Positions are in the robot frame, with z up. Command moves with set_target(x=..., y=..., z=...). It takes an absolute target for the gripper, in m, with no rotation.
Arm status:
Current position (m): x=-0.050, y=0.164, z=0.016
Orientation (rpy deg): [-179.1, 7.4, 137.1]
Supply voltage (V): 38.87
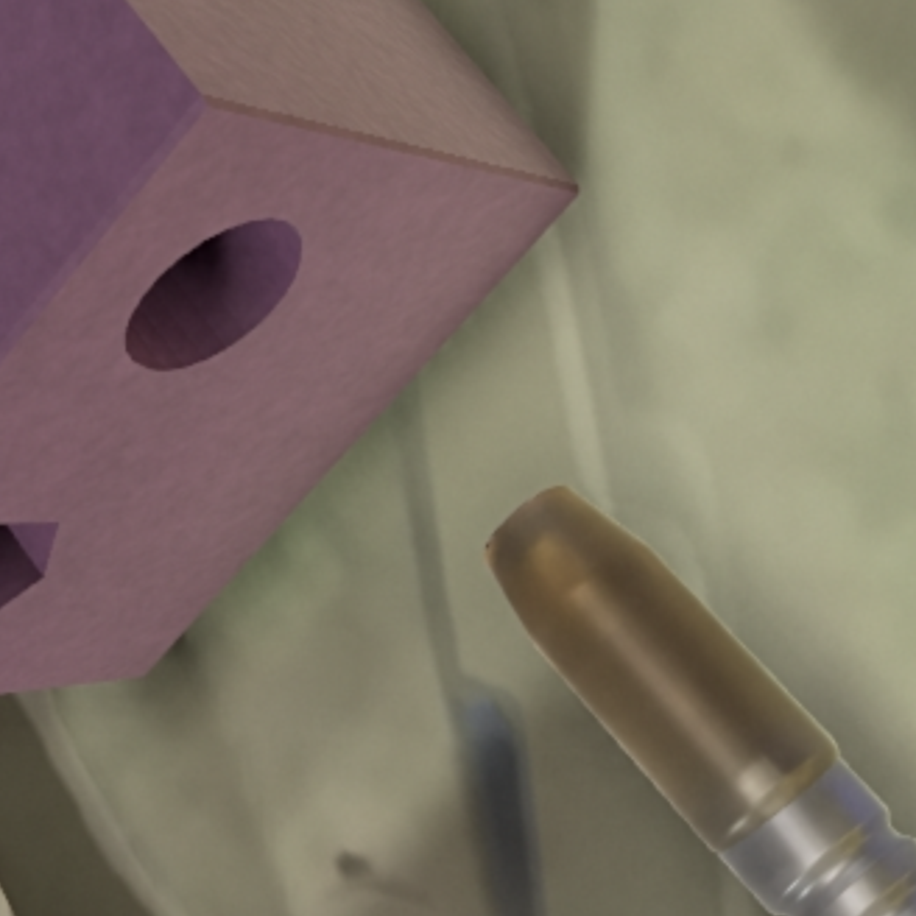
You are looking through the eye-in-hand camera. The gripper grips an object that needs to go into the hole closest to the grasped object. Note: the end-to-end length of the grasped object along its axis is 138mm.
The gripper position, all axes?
x=-0.050, y=0.164, z=0.016

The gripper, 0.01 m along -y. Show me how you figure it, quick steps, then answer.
Now at x=-0.050, y=0.164, z=0.016
Move by x=0.000, y=-0.010, z=0.000
x: -0.050 + 0.000 = -0.050
y: 0.164 - 0.010 = 0.154
z: 0.016 + 0.000 = 0.016
Answer: set_target(x=-0.050, y=0.154, z=0.016)
